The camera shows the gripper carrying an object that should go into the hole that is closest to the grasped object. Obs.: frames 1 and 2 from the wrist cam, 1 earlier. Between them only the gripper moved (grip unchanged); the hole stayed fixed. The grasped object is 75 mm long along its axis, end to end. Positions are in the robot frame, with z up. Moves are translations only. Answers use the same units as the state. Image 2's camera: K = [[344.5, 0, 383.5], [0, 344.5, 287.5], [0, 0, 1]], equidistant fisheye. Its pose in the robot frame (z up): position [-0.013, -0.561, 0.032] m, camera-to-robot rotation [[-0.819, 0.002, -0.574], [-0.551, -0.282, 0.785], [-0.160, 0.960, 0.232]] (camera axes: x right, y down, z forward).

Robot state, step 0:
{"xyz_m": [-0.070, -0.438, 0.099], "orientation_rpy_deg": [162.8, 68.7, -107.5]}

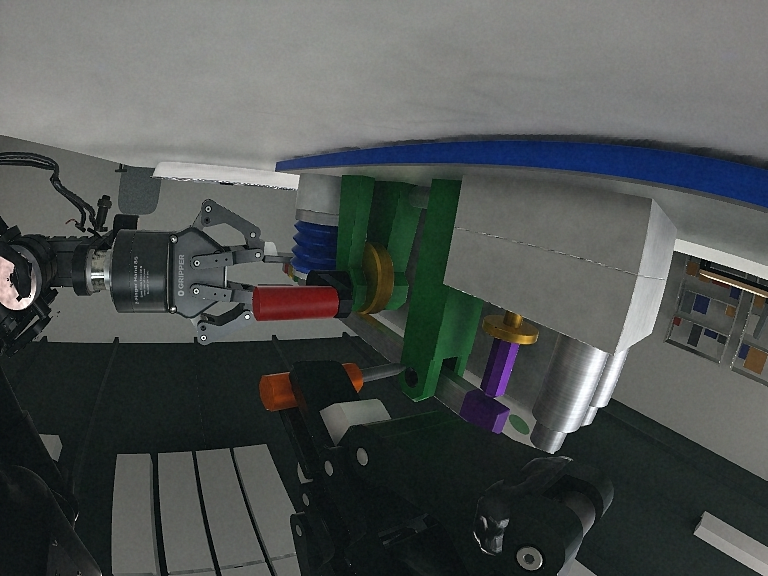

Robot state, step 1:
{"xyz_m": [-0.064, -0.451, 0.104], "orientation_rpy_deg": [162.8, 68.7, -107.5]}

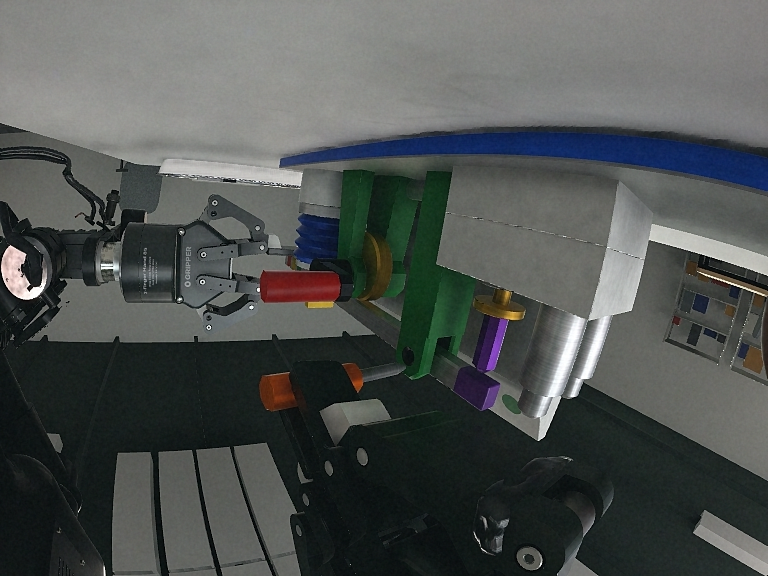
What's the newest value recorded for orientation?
[162.8, 68.7, -107.5]

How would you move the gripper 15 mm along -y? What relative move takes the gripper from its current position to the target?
[0.000, -0.015, 0.000]

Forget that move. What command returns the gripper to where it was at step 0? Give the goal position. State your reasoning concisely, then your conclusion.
Now at [-0.064, -0.451, 0.104]
Move by [-0.006, 0.013, -0.005]
x: -0.064 - 0.006 = -0.070
y: -0.451 + 0.013 = -0.438
z: 0.104 - 0.005 = 0.099
=> [-0.070, -0.438, 0.099]
